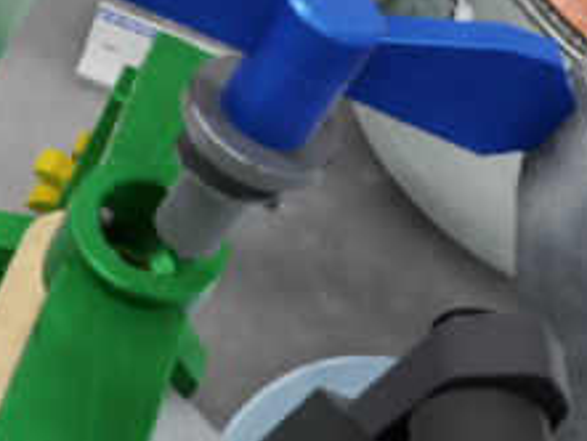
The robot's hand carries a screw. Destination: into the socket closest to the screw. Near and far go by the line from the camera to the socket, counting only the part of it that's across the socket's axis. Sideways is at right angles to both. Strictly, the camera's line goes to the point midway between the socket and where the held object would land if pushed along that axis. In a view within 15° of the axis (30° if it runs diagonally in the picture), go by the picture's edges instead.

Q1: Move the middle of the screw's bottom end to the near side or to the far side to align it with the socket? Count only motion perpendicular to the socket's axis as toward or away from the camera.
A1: Far side
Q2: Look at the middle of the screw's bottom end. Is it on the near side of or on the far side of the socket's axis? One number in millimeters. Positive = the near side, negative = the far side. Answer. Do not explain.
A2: +7
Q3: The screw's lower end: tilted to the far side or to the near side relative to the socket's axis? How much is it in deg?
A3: 4 degrees to the near side
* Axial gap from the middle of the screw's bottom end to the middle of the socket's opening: 11 mm
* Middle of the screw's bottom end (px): (185,234)
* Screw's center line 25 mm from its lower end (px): (250,135)
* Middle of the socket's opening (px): (153,223)
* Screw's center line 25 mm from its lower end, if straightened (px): (246,142)
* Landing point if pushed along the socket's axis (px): (162,268)
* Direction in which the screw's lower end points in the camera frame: [-0.42, 0.67, 0.61]
